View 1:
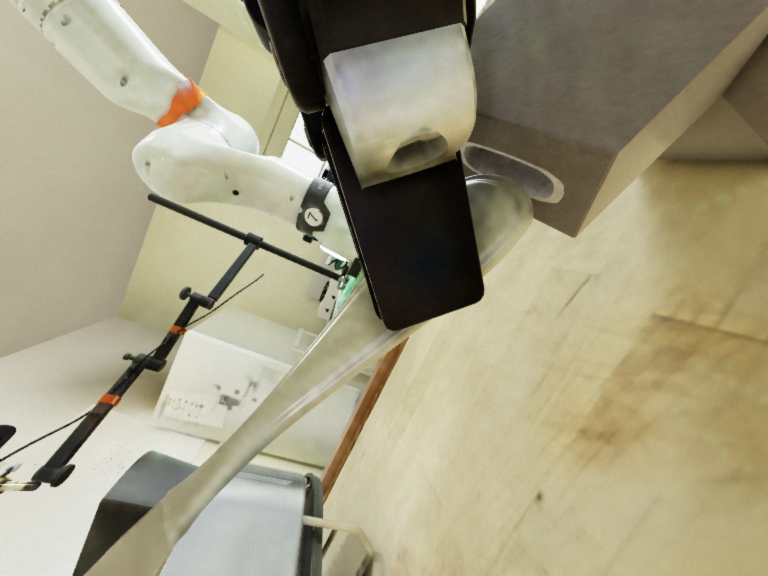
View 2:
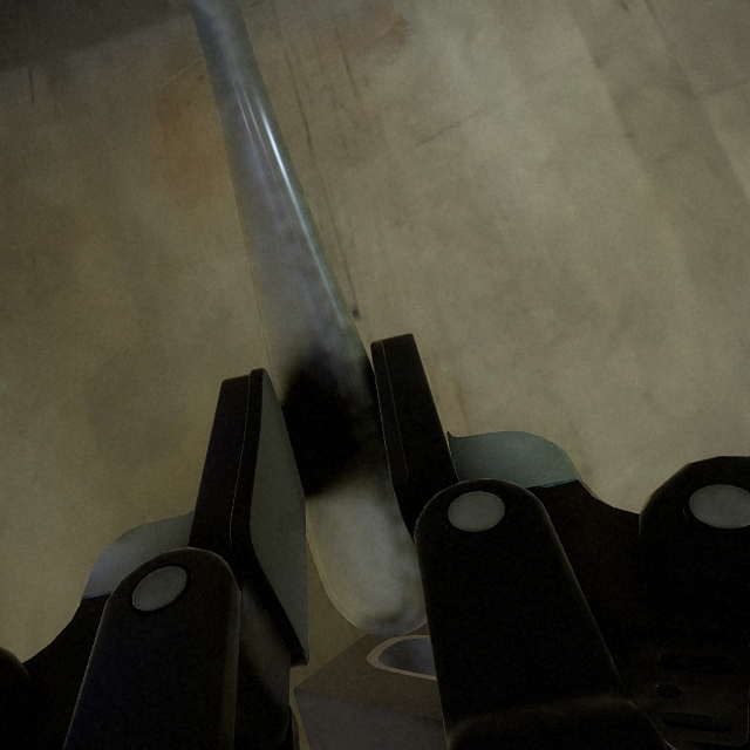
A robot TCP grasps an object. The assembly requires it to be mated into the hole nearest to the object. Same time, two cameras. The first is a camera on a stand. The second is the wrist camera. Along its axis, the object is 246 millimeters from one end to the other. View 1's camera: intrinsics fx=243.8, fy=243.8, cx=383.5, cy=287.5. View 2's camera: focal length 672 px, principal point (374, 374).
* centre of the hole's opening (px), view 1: (503, 170)
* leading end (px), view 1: (509, 182)
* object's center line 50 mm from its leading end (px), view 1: (362, 330)
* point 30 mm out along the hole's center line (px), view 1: (423, 250)
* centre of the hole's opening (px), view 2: (451, 658)
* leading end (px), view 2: (391, 632)
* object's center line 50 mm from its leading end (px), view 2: (299, 313)
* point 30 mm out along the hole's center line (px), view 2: (395, 466)
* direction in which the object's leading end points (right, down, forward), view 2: [0.28, 0.96, 0.03]
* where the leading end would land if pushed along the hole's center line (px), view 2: (402, 669)
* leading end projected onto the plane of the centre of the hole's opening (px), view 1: (526, 165)
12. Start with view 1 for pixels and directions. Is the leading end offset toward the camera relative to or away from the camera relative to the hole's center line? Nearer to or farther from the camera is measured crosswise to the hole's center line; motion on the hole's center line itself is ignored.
toward
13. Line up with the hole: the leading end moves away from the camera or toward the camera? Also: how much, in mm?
away, 7 mm
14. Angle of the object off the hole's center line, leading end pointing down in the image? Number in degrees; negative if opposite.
-0.4
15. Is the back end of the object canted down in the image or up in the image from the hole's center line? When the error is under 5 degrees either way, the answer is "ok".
ok
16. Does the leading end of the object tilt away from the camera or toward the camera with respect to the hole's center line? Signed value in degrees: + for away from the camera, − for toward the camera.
-0.3
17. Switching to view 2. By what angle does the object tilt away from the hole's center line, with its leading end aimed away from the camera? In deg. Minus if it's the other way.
-0.5
